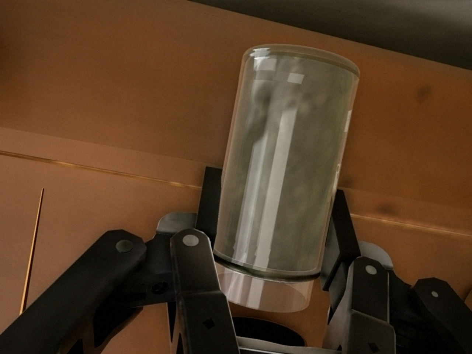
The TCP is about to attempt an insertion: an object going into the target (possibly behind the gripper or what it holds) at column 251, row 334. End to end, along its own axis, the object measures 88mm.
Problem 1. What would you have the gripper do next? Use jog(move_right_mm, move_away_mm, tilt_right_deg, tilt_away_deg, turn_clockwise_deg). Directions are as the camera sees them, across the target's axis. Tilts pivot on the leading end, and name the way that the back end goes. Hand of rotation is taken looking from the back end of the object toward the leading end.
jog(-0.2, 6.7, -4, 5, 0)

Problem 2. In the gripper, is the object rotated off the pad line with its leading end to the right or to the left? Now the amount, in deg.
1° left

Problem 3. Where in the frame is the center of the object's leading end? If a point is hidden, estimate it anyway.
(257, 289)

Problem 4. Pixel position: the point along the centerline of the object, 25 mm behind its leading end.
(269, 226)

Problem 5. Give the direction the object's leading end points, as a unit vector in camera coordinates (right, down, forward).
[-0.18, 0.98, 0.06]

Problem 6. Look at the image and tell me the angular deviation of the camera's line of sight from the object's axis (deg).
72

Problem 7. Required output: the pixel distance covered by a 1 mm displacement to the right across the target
2.5

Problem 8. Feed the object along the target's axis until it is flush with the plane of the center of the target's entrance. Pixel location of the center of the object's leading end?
(251, 340)

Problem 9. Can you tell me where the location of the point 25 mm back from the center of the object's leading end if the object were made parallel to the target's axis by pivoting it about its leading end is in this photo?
(264, 225)
